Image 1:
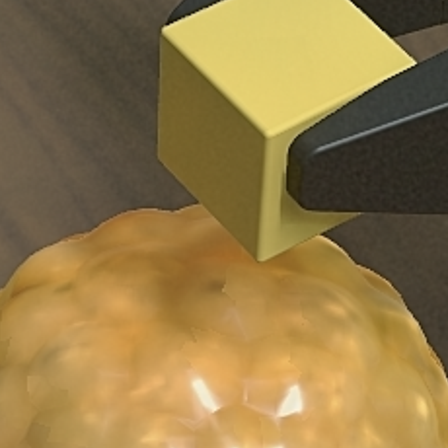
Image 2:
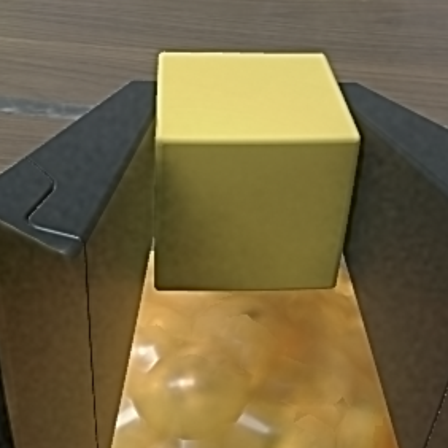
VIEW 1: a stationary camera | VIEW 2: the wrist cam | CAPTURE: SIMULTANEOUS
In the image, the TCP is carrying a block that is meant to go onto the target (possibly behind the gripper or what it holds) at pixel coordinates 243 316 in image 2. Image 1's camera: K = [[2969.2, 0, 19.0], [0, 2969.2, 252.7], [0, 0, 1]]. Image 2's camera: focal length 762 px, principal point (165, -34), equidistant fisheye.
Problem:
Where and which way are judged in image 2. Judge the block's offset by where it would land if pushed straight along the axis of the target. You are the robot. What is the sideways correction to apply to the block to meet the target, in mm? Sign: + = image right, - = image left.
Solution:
+1.6 mm

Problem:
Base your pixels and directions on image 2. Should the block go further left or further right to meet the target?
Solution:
right

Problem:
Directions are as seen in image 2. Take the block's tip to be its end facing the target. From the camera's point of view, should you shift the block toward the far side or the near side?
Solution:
The far side

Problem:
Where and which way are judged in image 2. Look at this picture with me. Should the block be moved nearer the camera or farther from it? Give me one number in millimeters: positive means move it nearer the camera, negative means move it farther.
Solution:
-6.7 mm

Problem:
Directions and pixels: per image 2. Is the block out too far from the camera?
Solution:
No
